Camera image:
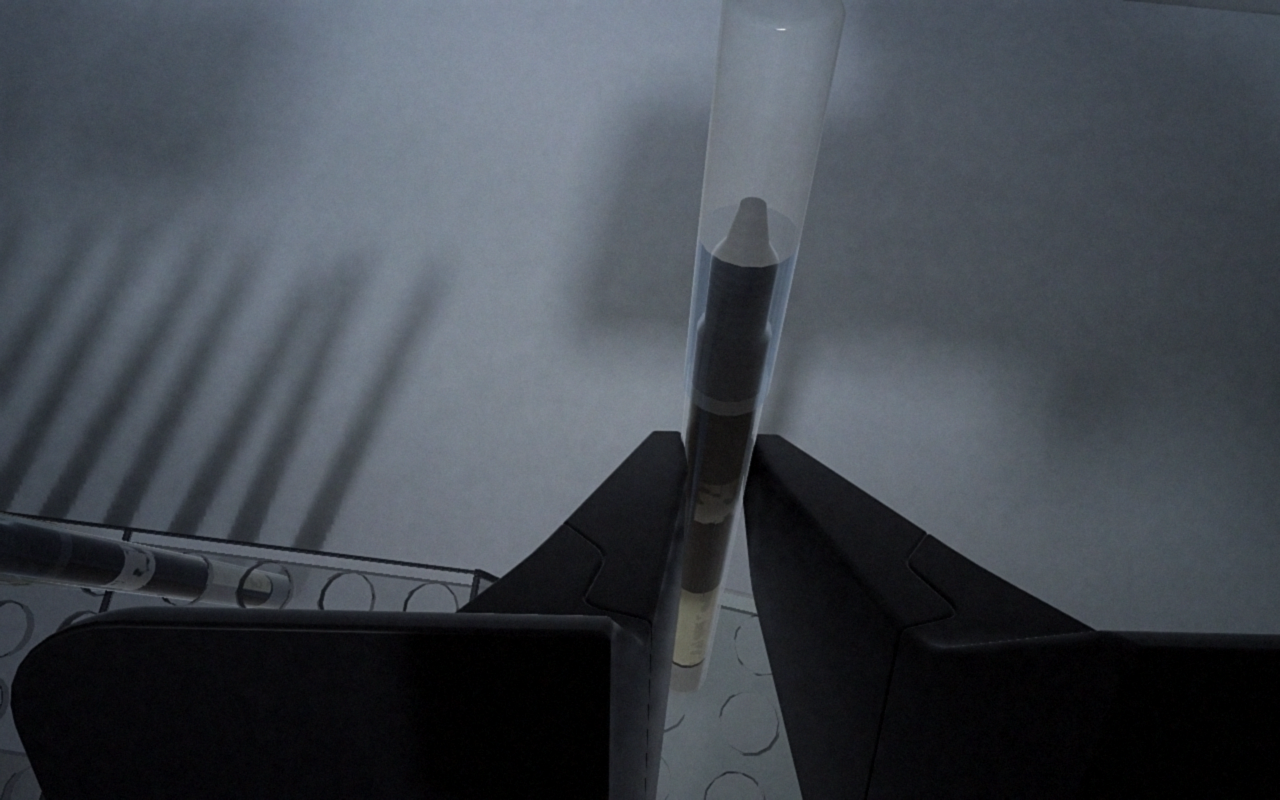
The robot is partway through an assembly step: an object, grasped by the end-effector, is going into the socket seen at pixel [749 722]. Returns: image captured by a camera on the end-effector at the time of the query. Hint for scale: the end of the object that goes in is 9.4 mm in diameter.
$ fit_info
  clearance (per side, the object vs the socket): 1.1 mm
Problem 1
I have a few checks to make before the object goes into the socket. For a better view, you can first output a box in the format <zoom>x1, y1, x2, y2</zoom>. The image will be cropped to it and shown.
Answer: <zoom>550, 500, 850, 800</zoom>
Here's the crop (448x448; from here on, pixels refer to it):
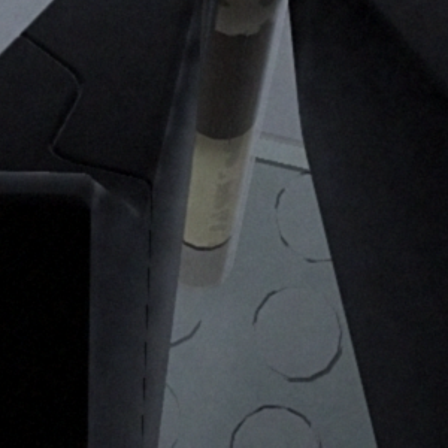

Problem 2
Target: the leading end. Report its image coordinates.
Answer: (197, 256)

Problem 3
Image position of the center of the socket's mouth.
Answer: (297, 332)

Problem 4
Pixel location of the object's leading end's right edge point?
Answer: (233, 258)

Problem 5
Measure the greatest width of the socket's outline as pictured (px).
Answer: 93

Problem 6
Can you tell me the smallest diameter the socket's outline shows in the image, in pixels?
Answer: 86

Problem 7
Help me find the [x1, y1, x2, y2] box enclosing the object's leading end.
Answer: [162, 223, 233, 291]

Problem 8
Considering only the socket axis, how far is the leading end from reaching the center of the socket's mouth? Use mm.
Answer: Hard to tell when looking along the axis: probably 0 to 13 mm. A side view would settle it.

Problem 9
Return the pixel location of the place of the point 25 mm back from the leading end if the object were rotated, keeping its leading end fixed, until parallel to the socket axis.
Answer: (193, 258)

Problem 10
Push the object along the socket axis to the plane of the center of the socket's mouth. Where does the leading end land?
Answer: (198, 256)

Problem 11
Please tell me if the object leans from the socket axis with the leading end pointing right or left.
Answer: left

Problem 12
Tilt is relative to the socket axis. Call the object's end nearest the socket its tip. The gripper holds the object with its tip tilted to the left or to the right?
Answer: The tip is tilted to the left.

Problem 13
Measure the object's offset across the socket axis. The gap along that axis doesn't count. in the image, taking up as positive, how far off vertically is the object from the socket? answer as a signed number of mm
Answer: +9.8 mm

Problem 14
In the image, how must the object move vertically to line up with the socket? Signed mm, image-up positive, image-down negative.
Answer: -9.8 mm

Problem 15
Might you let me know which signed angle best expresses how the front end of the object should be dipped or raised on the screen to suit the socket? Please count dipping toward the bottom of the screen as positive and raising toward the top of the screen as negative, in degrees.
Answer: -23.0°

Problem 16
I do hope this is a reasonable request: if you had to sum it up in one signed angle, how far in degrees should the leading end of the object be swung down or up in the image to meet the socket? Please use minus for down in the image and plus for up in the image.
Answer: +23.0°

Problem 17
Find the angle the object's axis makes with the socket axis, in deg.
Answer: 23.6
